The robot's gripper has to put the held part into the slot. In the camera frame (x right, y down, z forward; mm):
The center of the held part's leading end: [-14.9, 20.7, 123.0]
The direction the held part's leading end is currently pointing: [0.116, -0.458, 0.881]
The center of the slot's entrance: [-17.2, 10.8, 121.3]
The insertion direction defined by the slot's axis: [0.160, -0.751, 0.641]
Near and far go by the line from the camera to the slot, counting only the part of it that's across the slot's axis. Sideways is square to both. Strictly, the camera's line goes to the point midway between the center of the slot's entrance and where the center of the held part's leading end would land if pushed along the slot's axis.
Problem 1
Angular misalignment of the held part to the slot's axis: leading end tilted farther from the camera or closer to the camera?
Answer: Farther
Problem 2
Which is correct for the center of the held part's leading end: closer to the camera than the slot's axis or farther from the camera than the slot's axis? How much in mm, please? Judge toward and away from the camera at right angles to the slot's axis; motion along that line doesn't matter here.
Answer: Farther, 6.7 mm
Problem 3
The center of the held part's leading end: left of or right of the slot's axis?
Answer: Right
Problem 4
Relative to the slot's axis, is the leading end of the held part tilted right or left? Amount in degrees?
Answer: Right, 3.5 deg
